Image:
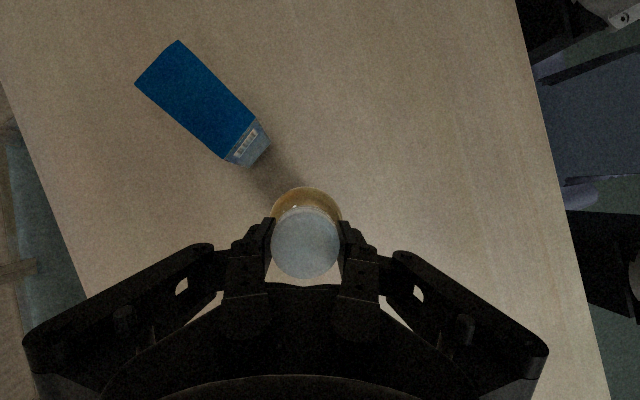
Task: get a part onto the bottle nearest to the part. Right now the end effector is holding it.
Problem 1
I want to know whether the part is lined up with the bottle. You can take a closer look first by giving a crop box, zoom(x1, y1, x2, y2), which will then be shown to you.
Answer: zoom(240, 190, 350, 300)
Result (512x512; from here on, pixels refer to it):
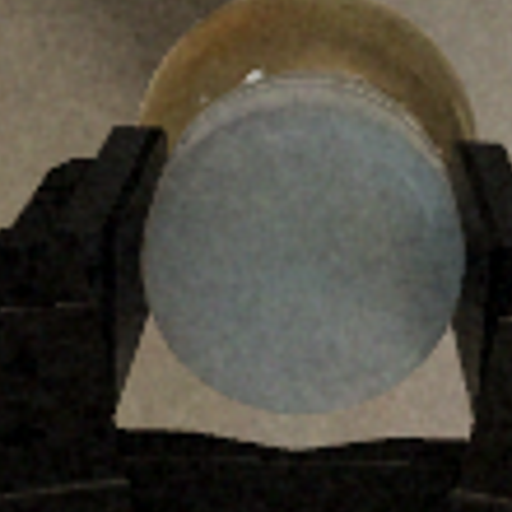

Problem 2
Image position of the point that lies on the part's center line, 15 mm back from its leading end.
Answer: [304, 253]

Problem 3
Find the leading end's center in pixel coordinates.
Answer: [305, 217]

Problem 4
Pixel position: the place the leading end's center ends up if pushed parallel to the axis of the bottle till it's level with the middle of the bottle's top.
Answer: [303, 210]

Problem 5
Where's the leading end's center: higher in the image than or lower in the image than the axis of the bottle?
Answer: Lower

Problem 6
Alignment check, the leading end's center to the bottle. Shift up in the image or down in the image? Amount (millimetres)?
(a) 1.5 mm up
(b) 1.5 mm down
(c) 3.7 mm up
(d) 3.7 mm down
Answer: a

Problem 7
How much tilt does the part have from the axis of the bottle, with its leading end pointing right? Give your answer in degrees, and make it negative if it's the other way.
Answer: +4.2

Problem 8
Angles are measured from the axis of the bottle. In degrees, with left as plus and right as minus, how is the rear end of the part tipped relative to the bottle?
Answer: +4.2°

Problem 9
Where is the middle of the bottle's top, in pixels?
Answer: [329, 199]

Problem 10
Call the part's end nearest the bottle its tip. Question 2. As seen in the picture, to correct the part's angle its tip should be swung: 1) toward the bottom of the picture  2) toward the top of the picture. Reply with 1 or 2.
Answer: 1

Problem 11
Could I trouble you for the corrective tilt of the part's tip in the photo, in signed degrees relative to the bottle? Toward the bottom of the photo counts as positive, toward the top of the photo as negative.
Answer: +7.0°

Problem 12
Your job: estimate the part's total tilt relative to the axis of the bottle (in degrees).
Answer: 8.2°
